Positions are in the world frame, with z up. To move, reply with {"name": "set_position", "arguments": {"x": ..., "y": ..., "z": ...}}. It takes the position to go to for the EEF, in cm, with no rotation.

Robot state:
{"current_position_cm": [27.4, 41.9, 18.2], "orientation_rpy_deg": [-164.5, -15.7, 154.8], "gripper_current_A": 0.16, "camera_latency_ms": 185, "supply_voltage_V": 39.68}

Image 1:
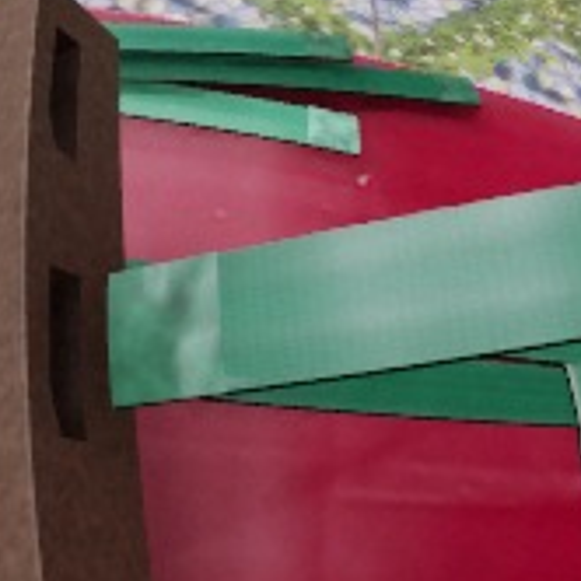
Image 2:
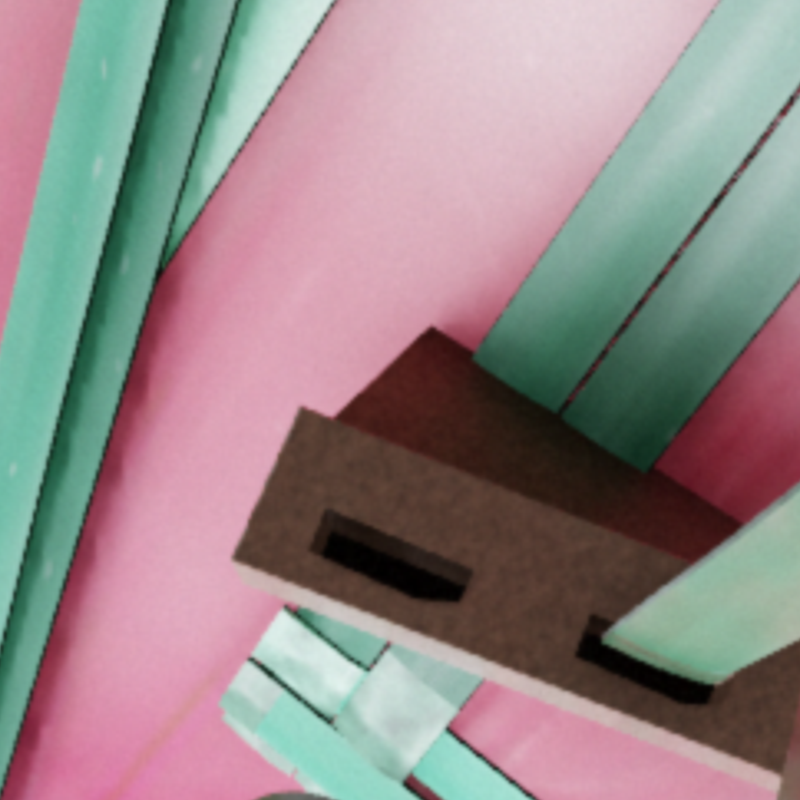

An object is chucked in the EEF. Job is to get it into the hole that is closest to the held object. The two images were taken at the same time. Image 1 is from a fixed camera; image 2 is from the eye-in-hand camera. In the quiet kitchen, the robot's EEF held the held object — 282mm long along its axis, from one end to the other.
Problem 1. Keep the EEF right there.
{"name": "set_position", "arguments": {"x": 27.4, "y": 41.9, "z": 18.2}}
